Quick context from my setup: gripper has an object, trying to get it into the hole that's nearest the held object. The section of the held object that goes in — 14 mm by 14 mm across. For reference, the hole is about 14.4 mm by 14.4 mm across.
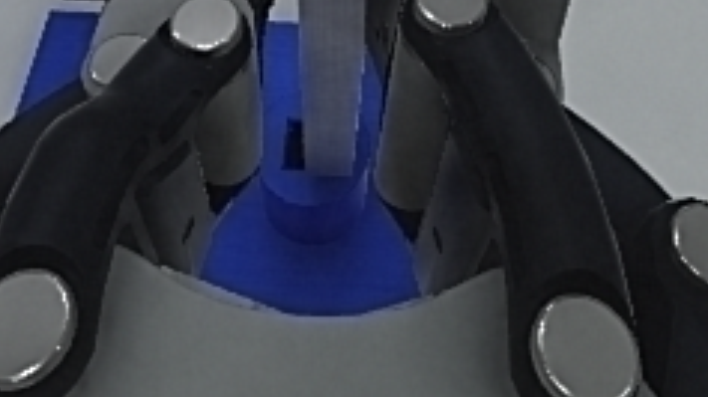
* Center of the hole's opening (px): [311, 145]
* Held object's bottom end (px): [329, 152]
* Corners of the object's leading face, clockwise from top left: [307, 128], [353, 130], [352, 177], [304, 175]
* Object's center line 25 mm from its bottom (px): [330, 121]
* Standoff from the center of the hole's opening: 1 mm
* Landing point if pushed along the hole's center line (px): [329, 153]
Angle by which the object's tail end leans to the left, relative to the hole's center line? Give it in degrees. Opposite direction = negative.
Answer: -1
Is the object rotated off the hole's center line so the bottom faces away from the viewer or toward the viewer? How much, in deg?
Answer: Away, 2°
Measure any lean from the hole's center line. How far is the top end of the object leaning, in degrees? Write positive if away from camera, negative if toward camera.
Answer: -2°
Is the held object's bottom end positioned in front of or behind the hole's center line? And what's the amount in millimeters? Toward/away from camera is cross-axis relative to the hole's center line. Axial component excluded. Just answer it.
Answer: In front, 3 mm
